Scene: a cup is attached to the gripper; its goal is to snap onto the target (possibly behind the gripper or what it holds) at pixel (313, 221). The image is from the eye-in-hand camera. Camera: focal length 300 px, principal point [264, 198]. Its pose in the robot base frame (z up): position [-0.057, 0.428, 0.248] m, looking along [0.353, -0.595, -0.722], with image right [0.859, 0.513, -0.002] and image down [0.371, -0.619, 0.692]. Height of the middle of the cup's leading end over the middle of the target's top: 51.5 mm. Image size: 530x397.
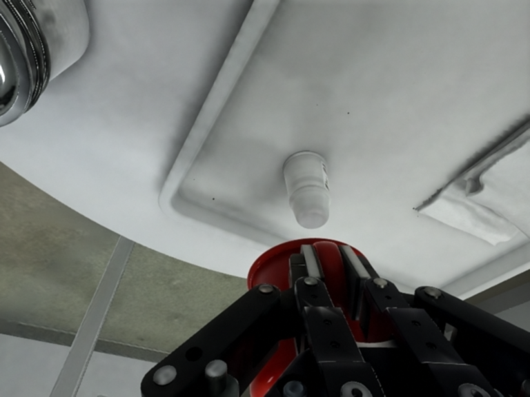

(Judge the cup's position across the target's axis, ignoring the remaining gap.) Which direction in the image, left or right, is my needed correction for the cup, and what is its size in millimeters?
Right, 9.6 mm

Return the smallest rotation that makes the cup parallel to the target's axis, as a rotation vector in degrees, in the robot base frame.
[6, 4, 0]

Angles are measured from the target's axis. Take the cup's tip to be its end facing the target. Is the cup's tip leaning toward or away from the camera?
It's leaning away from the camera.

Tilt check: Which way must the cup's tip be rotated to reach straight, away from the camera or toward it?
The tip must be rotated 7° toward the camera.

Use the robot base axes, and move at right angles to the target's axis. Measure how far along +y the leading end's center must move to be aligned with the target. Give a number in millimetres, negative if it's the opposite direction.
11.3

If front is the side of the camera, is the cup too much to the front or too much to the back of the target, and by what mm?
Too much to the back, 6.6 mm.

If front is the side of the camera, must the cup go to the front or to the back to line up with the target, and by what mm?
To the front, 6.6 mm.

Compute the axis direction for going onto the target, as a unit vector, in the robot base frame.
[0.00, 0.00, -1.00]

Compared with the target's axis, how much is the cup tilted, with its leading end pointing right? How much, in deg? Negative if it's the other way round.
-1

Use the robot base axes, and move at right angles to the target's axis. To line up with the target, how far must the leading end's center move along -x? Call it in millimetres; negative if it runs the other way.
-2.8
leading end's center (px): [308, 279]
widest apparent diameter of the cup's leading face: 124 px
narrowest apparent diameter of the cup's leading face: 77 px
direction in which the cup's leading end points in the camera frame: [0.01, -0.60, 0.80]
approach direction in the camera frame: [0.00, -0.69, 0.72]
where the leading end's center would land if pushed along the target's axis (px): [302, 227]
